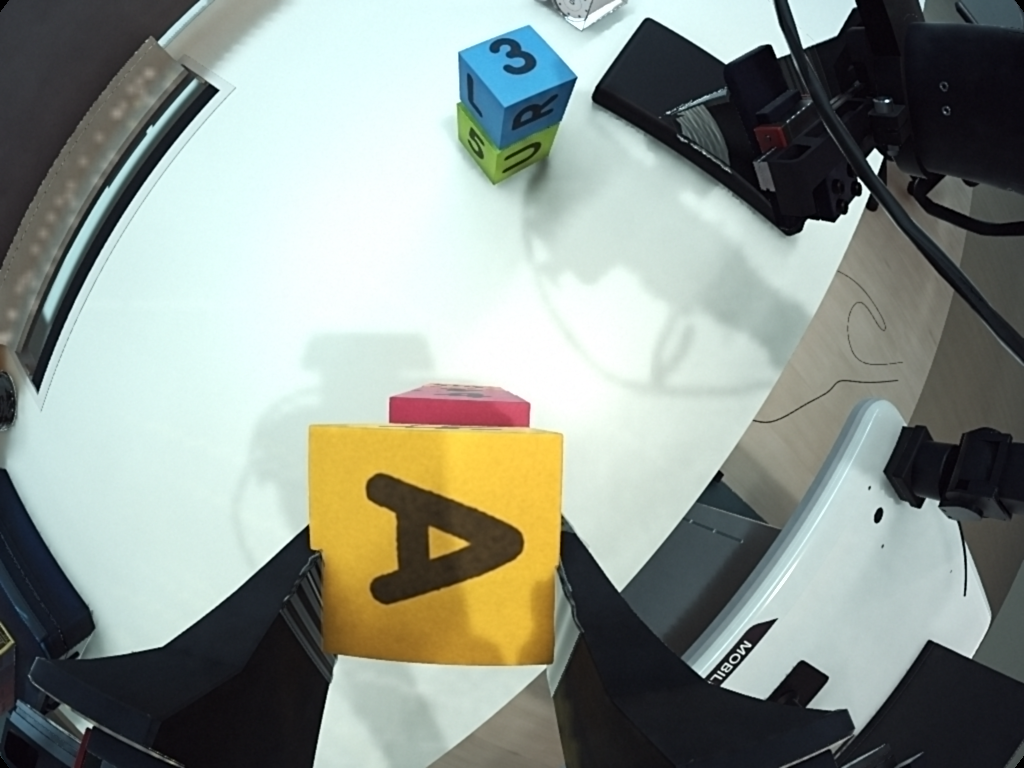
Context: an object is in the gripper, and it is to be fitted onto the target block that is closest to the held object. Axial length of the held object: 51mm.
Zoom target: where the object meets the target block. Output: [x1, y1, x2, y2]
[260, 280, 650, 670]
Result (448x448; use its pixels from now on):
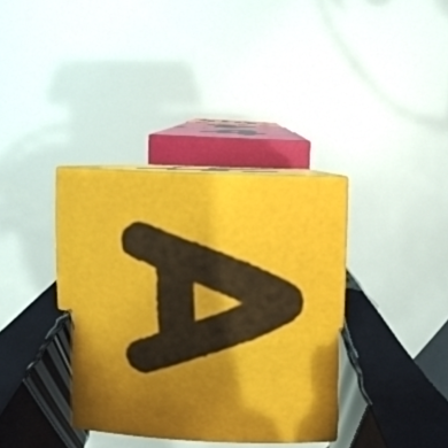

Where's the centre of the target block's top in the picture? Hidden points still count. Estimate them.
[226, 218]

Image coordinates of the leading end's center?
[218, 259]

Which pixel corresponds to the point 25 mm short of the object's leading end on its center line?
[209, 282]

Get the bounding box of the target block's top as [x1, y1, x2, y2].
[147, 133, 312, 295]

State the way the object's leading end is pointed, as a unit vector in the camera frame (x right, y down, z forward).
[-0.07, 0.08, 0.99]

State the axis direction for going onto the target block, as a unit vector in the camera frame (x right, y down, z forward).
[-0.08, -0.03, 1.00]

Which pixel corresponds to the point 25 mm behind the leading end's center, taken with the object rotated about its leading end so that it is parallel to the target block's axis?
[212, 294]

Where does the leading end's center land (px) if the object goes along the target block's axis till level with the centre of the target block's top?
[222, 235]

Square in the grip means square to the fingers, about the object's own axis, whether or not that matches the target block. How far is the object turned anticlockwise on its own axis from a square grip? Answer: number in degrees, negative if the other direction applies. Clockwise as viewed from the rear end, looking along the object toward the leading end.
0

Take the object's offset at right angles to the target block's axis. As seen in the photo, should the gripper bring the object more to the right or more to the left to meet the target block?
It should bring it more to the right.

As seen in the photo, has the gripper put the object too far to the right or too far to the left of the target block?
It has put it too far to the left.

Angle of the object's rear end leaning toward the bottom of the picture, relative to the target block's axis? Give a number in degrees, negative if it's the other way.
-6

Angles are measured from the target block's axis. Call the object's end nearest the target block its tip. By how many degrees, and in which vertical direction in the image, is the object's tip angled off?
6° down

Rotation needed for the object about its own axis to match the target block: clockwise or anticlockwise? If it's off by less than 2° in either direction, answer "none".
none

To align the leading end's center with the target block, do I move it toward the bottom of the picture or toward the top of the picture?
Up

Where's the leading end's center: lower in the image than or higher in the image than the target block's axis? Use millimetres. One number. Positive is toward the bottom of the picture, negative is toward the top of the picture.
6

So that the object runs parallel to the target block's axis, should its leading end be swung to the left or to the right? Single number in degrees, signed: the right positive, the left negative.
-1

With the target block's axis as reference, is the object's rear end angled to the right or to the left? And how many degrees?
1° left
